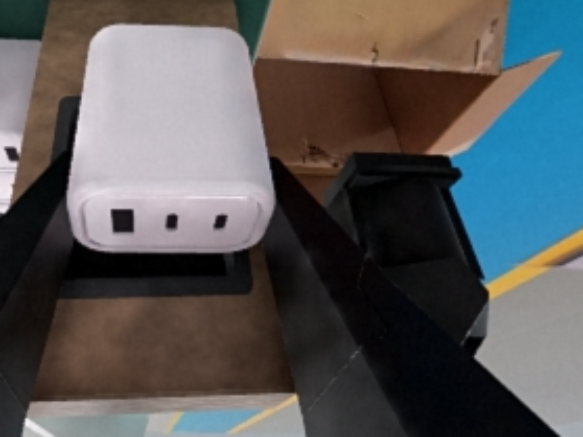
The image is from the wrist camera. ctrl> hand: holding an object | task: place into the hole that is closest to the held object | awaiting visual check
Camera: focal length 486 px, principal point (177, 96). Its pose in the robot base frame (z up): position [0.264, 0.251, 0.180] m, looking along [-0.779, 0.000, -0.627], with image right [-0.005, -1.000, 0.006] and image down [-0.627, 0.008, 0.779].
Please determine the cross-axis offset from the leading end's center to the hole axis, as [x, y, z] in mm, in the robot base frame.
[0.3, 6.5, -0.5]
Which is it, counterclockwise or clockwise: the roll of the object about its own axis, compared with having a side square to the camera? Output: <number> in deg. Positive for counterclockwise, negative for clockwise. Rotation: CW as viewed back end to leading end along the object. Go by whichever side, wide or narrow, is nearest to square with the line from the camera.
4
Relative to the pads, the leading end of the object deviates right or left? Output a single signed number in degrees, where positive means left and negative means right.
1
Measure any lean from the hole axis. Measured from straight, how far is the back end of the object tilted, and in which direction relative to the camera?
4°, away from the camera
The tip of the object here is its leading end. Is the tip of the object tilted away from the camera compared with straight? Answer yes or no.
no
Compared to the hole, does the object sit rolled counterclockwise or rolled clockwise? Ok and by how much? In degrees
clockwise, 1 degree
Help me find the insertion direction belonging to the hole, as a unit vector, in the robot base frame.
[-1.00, 0.04, 0.00]
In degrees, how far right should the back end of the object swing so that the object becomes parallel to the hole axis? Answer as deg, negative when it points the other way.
-1
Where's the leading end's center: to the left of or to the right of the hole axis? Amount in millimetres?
right, 6.5 mm
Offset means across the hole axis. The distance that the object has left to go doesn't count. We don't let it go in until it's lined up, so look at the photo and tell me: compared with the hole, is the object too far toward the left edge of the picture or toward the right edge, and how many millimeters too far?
Toward the right edge, 6.5 mm
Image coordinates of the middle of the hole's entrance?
(144, 182)
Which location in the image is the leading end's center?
(167, 165)
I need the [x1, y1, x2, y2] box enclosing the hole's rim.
[49, 107, 235, 279]
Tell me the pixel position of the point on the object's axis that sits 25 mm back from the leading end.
(171, 105)
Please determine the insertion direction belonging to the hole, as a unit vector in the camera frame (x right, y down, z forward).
[-0.04, 0.63, 0.78]
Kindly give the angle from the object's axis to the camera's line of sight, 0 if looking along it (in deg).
35 degrees
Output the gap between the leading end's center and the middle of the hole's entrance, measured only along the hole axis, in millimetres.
10.4 mm
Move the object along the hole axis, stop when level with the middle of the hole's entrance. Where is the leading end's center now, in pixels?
(166, 183)
